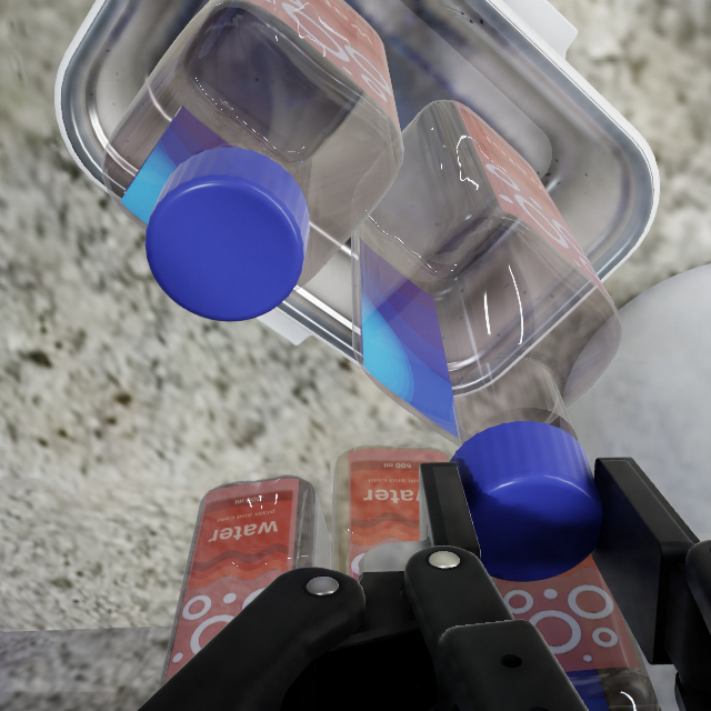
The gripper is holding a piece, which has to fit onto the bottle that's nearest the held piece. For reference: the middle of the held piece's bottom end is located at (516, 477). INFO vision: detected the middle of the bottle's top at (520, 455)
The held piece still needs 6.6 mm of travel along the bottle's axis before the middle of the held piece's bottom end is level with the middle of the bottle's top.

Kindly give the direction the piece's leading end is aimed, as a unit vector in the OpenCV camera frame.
[0.00, -0.55, 0.84]

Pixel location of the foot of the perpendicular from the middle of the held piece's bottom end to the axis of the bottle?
(526, 474)

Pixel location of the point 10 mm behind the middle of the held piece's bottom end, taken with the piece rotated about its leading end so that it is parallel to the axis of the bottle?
(525, 508)

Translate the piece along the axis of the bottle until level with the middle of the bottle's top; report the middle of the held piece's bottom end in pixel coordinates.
(511, 458)

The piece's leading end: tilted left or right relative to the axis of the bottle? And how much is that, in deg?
1 degree right

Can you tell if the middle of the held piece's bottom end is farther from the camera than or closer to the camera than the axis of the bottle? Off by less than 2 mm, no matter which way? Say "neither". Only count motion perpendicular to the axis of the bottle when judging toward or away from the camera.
neither

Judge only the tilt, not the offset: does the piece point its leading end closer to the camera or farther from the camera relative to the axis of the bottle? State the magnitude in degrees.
2 degrees closer

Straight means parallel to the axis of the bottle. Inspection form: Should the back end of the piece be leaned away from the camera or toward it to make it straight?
The back end should be leaned 2° toward the camera.
